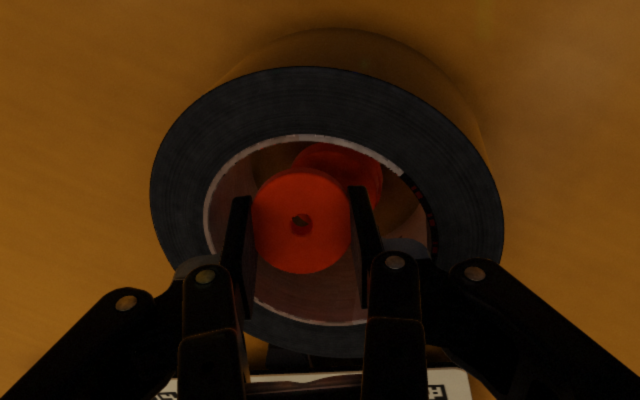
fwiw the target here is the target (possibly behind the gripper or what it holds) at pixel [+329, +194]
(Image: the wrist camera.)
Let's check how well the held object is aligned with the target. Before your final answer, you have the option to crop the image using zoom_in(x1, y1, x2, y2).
zoom_in(140, 80, 390, 330)
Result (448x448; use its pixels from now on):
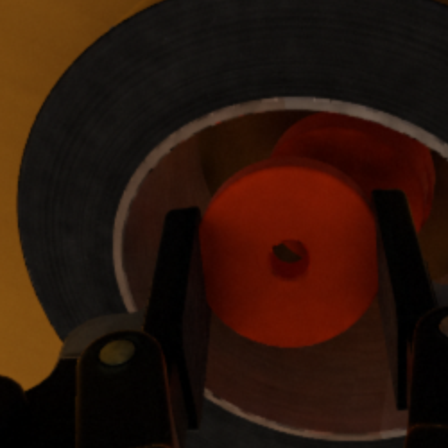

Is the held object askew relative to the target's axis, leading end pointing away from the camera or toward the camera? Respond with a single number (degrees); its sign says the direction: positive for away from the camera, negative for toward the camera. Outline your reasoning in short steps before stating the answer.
If it were straight, the held object would be seen about 37° from end-on
It's seen about 18° from end-on
Its rear end leans 37 - 18 = 19° toward the camera, so its leading end points away from the camera
=> 19

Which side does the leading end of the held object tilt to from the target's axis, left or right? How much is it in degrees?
left, 6 degrees
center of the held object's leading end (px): [290, 244]
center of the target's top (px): [340, 204]
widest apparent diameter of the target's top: 169 px
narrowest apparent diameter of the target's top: 139 px
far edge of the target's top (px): [318, 267]
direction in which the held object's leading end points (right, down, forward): [-0.03, -0.27, 0.96]
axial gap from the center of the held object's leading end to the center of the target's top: 16.4 mm
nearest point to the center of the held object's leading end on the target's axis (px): [327, 248]
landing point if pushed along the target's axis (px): [306, 201]
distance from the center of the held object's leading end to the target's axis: 7.5 mm
